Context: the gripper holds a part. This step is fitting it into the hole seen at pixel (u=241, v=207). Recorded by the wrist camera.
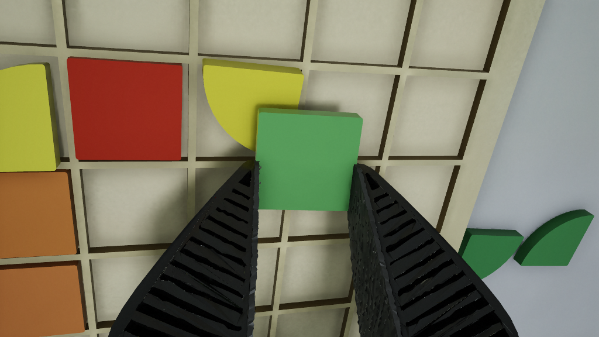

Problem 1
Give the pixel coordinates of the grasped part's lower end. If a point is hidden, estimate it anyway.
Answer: (304, 158)
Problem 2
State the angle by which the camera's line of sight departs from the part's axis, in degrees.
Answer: 22.1
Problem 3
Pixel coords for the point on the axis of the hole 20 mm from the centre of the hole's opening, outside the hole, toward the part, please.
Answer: (251, 246)
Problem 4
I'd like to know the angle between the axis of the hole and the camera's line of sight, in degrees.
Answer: 32.4
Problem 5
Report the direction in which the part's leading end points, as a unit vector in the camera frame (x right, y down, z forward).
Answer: [-0.13, -0.37, 0.92]
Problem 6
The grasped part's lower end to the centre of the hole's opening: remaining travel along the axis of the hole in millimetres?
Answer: 13.3 mm
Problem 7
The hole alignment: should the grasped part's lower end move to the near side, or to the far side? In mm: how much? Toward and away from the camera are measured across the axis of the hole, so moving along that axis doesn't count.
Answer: 15.1 mm to the far side
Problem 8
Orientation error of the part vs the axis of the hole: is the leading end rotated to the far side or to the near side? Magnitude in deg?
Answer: 7.2° to the far side
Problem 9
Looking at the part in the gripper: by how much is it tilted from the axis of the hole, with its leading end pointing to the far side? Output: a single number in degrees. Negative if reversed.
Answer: 7.2
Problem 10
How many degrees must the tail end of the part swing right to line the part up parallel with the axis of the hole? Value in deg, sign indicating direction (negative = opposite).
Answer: 5.1
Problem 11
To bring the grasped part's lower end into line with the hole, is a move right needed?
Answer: no
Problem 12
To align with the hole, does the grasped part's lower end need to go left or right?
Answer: left
